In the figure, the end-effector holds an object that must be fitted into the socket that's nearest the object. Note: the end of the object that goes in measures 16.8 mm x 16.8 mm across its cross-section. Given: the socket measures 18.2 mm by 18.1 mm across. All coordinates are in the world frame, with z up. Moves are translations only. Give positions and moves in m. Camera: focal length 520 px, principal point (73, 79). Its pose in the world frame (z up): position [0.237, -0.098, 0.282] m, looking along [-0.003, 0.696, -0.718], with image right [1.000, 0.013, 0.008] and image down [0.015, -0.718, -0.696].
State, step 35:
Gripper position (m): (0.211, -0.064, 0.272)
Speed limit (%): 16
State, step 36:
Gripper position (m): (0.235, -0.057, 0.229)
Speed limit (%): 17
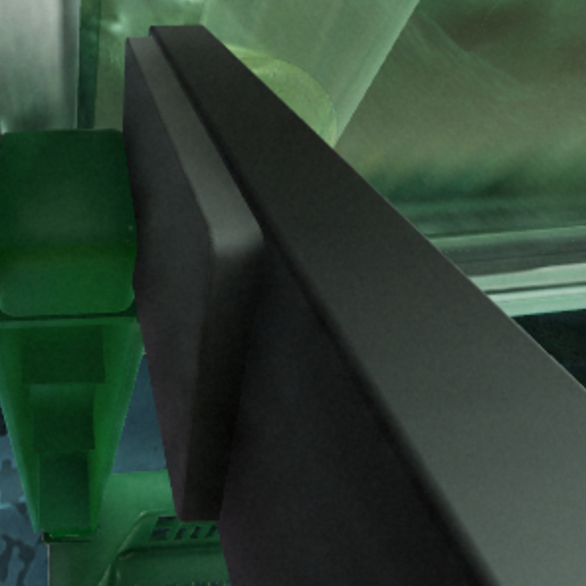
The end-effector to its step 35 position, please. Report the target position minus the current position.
(-0.024, -0.007, 0.043)
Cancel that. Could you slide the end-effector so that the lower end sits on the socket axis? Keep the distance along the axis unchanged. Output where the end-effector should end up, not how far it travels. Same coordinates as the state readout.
(0.237, -0.057, 0.229)
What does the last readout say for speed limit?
17%
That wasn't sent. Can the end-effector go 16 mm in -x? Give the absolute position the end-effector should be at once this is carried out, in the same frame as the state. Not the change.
(0.219, -0.057, 0.229)
